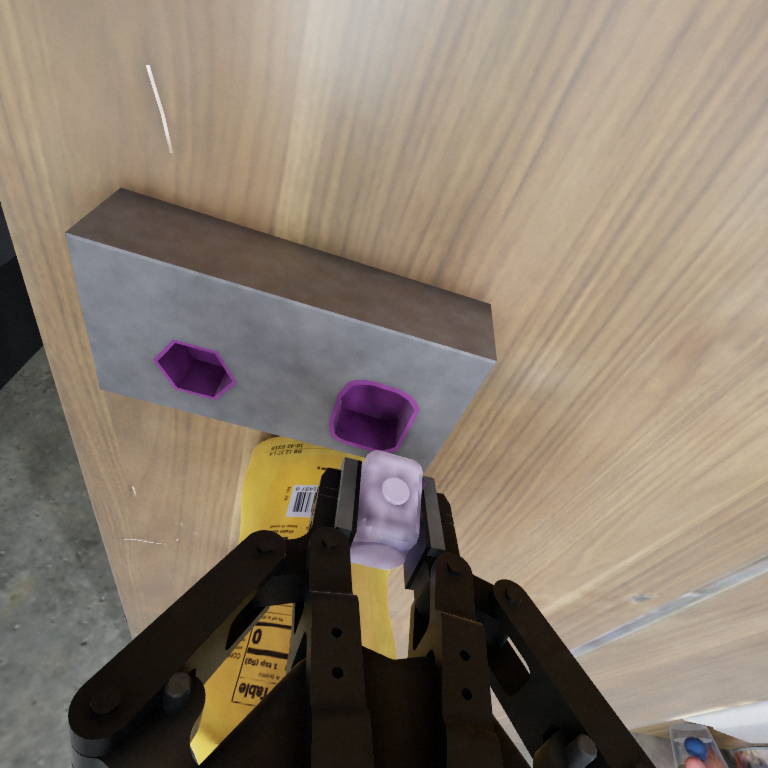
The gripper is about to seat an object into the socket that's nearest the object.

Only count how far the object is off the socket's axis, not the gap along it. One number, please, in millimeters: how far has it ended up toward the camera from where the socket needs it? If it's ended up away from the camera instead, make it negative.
-1.9 mm

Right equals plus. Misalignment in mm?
8.7 mm

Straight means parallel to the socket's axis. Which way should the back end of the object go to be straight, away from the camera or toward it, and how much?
Toward the camera, 3.5 degrees.

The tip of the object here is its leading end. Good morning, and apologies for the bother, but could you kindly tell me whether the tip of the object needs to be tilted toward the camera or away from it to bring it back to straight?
Away

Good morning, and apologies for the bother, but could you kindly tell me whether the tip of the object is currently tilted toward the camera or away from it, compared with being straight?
Toward
